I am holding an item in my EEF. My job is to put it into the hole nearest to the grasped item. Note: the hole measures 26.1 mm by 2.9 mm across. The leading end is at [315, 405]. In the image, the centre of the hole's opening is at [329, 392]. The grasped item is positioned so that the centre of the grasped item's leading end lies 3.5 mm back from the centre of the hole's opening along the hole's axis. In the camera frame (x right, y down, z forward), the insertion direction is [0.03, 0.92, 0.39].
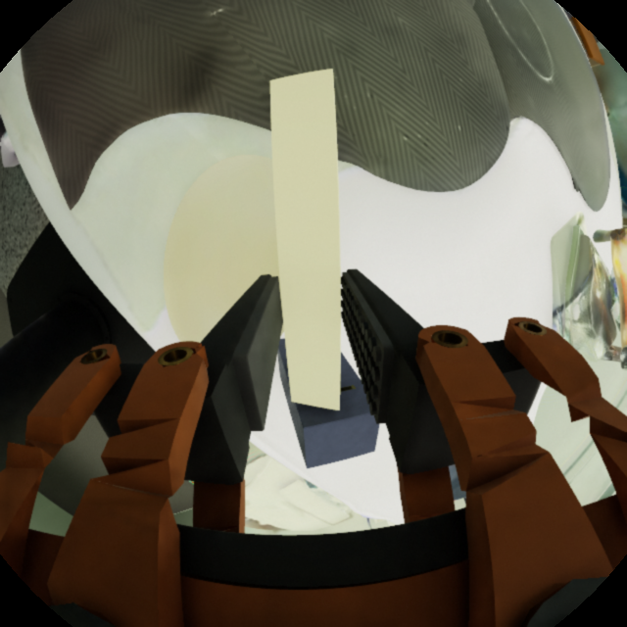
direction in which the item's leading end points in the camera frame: [0.04, 0.92, 0.38]
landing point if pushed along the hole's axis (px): [315, 410]
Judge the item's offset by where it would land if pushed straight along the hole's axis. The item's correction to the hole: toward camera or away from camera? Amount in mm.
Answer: Away from camera, 15.0 mm.
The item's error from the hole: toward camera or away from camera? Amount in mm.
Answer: Toward camera, 15.0 mm.
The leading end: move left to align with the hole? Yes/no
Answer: no
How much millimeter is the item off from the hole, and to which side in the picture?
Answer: 7.6 mm to the left
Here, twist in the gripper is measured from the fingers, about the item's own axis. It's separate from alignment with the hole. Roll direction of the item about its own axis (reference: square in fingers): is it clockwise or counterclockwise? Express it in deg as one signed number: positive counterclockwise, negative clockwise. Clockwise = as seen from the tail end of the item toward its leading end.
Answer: -20
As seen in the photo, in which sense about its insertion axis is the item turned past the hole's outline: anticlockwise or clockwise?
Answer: clockwise
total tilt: 1°
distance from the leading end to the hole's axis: 16.8 mm
